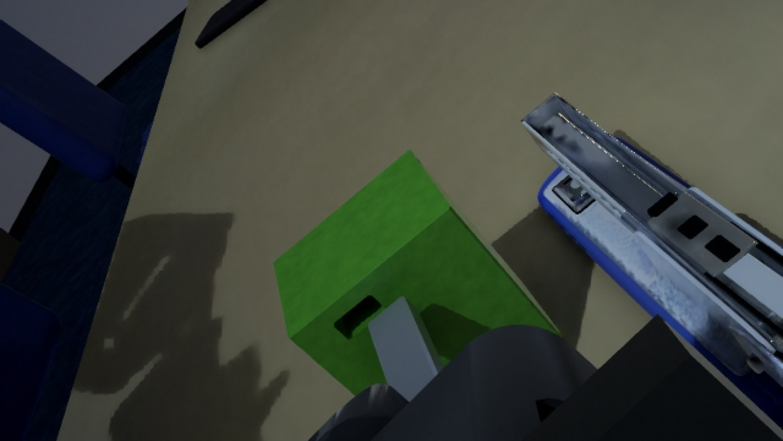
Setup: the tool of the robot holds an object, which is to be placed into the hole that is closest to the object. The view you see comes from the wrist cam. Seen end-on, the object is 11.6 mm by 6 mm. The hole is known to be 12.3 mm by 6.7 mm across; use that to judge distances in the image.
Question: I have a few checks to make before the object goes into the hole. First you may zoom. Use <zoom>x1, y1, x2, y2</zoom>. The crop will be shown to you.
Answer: <zoom>310, 260, 480, 430</zoom>
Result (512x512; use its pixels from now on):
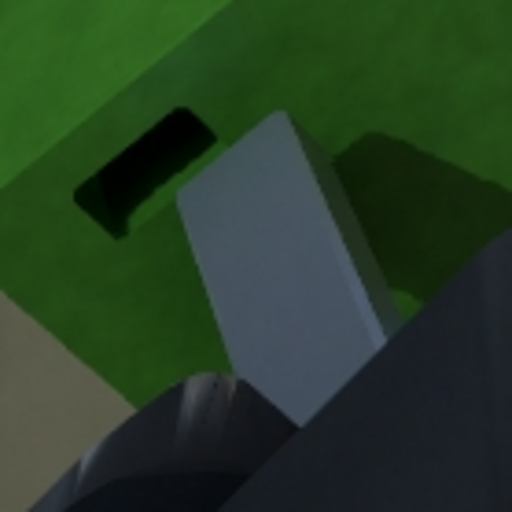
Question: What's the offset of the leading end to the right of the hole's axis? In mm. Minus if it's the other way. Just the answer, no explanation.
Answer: 7.4
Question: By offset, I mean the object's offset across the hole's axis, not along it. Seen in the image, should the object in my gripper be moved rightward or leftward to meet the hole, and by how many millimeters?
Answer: Leftward, 7.4 mm
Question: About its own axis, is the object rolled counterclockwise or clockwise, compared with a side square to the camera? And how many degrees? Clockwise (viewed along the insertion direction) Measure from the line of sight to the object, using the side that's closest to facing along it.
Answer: Counterclockwise, 21°
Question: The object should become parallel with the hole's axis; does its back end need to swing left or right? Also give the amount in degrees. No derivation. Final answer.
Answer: Right, 1°
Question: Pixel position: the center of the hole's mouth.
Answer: (150, 173)
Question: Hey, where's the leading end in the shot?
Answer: (248, 173)
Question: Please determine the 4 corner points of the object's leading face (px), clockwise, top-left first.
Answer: (170, 196), (280, 106), (325, 149), (216, 238)
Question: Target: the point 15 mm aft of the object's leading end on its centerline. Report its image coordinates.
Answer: (291, 282)
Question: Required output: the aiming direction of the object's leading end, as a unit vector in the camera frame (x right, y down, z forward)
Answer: [-0.22, -0.44, 0.87]
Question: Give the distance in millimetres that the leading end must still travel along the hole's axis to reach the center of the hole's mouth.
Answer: 4.7 mm
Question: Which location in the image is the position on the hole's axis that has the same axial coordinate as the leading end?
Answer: (161, 204)
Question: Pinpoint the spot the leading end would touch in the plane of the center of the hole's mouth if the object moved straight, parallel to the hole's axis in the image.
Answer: (235, 142)
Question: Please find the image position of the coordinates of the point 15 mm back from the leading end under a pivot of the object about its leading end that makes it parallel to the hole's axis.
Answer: (294, 280)
